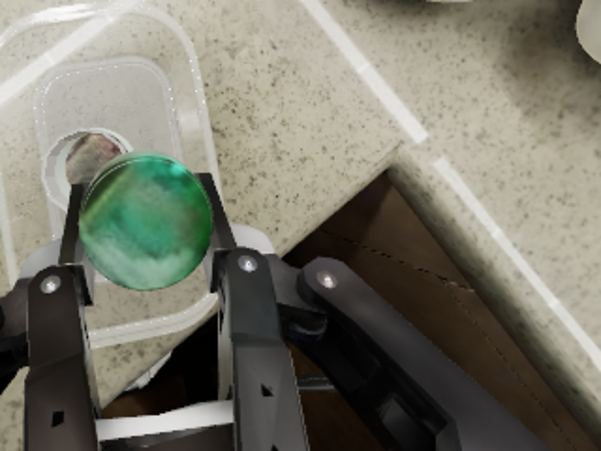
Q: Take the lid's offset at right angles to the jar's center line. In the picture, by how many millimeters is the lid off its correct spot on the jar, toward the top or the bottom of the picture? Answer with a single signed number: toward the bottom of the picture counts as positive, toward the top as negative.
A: +12.2 mm

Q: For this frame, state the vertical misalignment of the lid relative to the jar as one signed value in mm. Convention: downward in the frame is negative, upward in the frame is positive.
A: -12.2 mm

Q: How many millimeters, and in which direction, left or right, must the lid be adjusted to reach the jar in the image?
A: 23.8 mm, left

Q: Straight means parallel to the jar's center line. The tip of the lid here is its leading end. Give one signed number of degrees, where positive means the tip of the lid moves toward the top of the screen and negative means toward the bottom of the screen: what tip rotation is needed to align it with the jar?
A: -7
